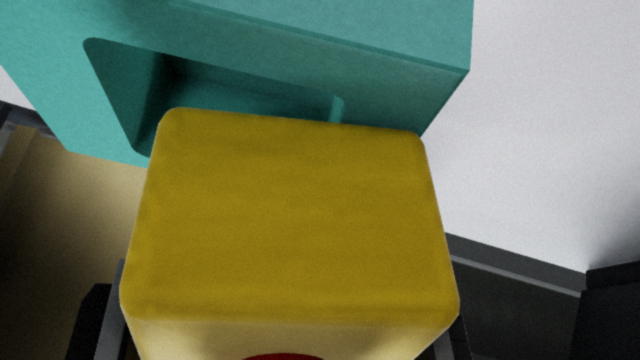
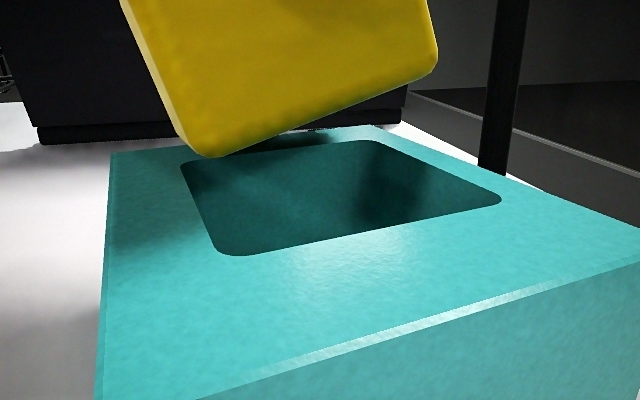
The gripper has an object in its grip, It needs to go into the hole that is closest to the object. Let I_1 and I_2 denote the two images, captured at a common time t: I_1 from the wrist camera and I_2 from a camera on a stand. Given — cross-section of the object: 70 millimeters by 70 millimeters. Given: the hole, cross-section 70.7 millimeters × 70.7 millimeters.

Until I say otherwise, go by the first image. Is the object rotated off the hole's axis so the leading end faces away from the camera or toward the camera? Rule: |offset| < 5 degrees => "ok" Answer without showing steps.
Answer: away
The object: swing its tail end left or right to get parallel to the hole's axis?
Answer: left
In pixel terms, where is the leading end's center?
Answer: (284, 188)
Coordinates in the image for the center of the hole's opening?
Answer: (221, 131)
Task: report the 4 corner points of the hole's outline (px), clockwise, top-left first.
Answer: (75, 32), (350, 97), (313, 194), (135, 154)
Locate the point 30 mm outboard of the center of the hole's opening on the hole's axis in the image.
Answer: (195, 218)
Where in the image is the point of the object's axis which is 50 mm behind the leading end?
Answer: (281, 347)
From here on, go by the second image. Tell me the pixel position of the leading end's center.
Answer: (294, 114)
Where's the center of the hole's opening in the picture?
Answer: (321, 178)
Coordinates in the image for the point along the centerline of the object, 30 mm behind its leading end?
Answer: (261, 17)
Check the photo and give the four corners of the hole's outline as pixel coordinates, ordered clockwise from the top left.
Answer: (177, 162), (370, 138), (513, 201), (220, 261)
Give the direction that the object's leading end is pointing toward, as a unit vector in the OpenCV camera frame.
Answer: [0.32, 0.90, 0.30]
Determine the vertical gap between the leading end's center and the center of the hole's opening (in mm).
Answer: 14.0 mm
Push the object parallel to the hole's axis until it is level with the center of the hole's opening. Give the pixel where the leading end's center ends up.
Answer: (296, 157)
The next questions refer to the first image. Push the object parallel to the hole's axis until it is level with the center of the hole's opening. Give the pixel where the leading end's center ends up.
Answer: (292, 149)
